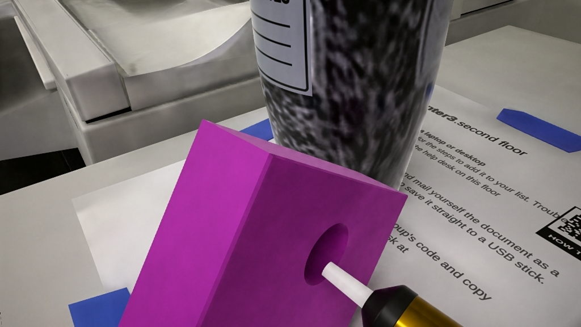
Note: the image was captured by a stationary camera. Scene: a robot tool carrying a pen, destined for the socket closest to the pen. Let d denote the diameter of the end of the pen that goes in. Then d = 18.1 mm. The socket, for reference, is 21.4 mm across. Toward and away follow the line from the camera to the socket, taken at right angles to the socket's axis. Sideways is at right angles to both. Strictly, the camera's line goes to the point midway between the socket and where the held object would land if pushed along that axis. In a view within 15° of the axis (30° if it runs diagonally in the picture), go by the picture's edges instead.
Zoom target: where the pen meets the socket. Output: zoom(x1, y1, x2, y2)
zoom(240, 137, 430, 327)
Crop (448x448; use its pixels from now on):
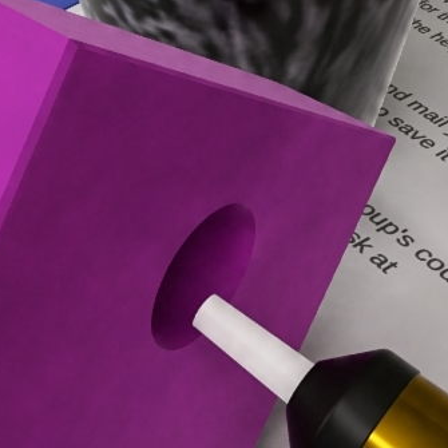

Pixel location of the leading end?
(204, 310)

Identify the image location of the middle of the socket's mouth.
(205, 277)

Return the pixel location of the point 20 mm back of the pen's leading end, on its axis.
(338, 412)

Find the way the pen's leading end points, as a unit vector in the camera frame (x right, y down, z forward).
[-0.75, -0.49, 0.45]

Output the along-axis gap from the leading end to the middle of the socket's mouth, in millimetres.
3.1 mm

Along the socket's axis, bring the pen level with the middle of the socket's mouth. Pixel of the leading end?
(185, 297)

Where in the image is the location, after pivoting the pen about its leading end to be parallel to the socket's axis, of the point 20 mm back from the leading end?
(340, 398)

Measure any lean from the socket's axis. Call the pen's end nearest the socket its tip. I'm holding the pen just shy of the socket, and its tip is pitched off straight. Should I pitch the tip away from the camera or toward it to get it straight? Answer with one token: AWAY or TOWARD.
AWAY

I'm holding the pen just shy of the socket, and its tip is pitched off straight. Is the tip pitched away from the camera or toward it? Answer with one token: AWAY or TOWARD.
TOWARD

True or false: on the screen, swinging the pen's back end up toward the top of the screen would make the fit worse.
False

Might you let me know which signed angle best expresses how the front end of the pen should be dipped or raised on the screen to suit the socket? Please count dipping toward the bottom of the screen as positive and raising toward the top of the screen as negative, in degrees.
+4.3°

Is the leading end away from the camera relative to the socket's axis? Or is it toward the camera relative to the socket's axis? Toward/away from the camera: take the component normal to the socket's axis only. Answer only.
toward

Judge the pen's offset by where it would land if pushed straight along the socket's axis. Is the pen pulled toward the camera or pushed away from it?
pulled

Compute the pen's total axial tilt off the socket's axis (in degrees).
10.1°
